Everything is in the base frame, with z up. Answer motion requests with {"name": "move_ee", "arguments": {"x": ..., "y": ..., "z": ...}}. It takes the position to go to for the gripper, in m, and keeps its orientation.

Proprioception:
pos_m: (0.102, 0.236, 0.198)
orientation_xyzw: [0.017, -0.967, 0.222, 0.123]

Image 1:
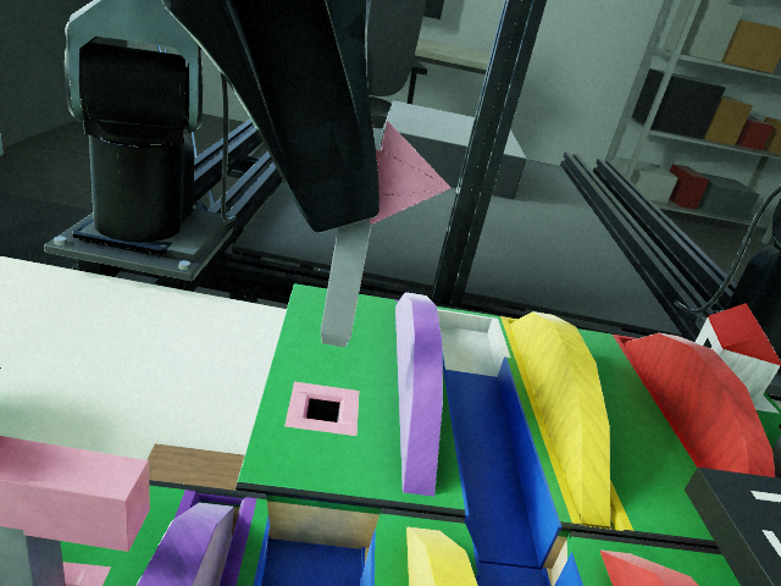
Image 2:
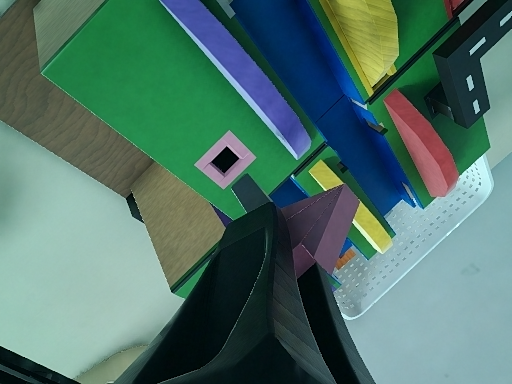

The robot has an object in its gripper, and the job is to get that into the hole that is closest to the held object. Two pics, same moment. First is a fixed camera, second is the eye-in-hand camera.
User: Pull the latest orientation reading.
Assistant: [0.017, -0.967, 0.222, 0.123]
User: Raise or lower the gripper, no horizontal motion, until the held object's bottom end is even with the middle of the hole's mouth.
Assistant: {"name": "move_ee", "arguments": {"x": 0.102, "y": 0.236, "z": 0.172}}
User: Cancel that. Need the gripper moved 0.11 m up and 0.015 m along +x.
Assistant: {"name": "move_ee", "arguments": {"x": 0.117, "y": 0.236, "z": 0.308}}
